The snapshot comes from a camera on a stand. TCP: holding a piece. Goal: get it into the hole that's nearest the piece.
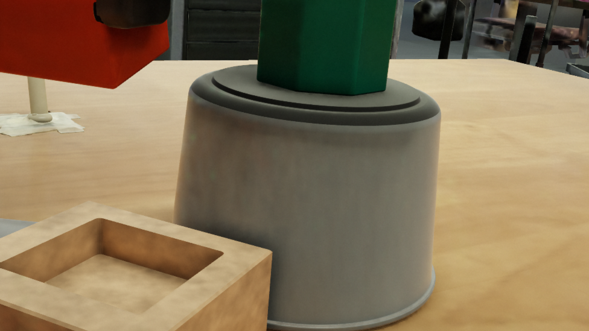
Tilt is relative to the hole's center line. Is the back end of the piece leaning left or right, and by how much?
Left, 7°
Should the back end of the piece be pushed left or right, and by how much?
Right, 7°
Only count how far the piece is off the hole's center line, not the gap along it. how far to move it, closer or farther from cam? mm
closer, 28.3 mm
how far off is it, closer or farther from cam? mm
farther, 28.3 mm
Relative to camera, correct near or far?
Near
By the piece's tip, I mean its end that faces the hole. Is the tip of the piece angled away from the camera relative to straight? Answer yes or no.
yes
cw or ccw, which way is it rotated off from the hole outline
ccw
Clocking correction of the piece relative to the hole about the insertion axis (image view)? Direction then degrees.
CW 8 deg
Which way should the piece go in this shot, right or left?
It should go right.
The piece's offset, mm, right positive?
-6.8 mm
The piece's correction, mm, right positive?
6.8 mm
